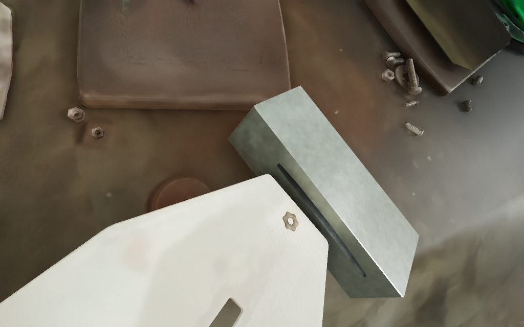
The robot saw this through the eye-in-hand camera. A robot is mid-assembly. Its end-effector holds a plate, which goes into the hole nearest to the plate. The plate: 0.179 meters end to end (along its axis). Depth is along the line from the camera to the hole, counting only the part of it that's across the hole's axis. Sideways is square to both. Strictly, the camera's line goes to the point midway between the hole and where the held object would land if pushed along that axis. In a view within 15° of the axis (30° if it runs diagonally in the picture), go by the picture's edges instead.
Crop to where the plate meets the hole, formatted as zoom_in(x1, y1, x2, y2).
zoom_in(140, 17, 450, 327)
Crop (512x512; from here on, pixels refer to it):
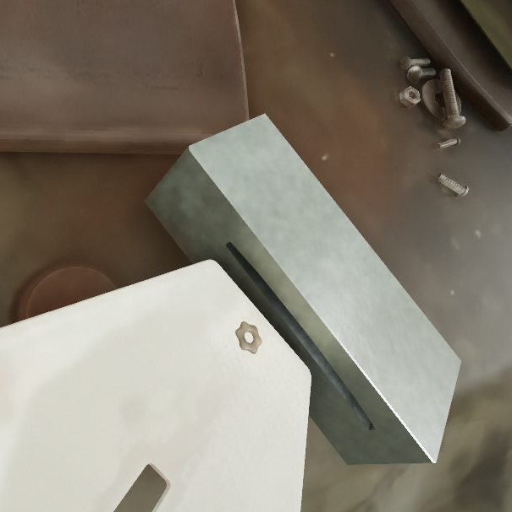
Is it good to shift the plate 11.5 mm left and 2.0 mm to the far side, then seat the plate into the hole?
No. That move goes the wrong way. Swing the plate's rear end 7 deg left, pivoting on its leading end. Shift the plate 11.5 mm right and 2.0 mm to the far side. Then guide it straight in.
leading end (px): (260, 311)
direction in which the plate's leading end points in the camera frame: [0.50, -0.49, 0.71]
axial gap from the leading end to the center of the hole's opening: 4.9 mm
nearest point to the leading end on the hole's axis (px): (292, 345)
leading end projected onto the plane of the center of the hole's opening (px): (269, 301)
